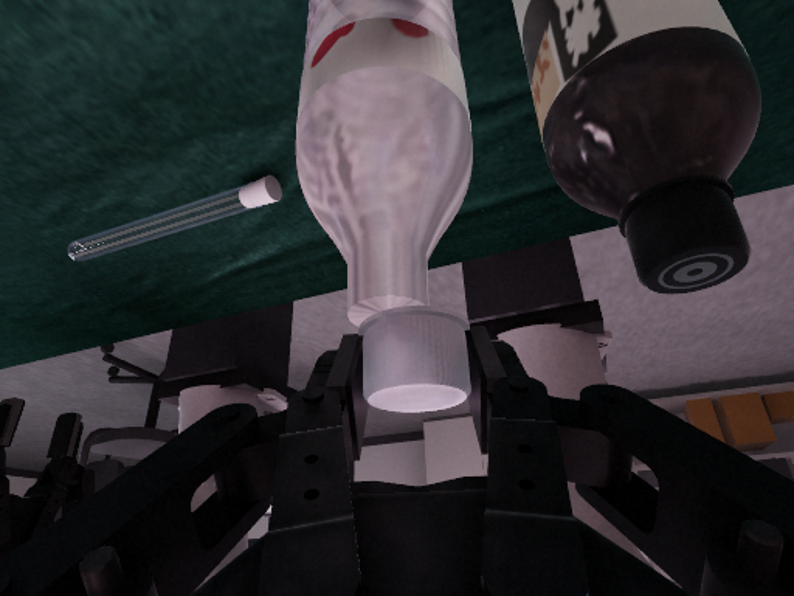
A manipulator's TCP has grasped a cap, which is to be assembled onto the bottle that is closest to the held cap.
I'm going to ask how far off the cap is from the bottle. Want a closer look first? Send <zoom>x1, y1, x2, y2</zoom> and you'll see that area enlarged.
<zoom>340, 240, 560, 460</zoom>
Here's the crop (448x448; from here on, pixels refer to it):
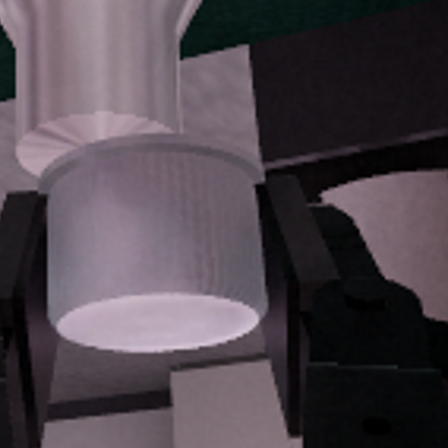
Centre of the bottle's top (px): (99, 153)
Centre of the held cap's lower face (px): (151, 183)
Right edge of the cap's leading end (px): (263, 179)
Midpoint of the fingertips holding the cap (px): (155, 257)
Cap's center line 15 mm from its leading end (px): (155, 277)
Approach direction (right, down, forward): [-0.03, -0.88, 0.47]
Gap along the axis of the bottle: 5.5 mm
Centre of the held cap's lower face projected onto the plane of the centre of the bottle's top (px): (149, 151)
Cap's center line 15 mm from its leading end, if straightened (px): (155, 277)

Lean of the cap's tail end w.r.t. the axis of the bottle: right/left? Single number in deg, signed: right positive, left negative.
0
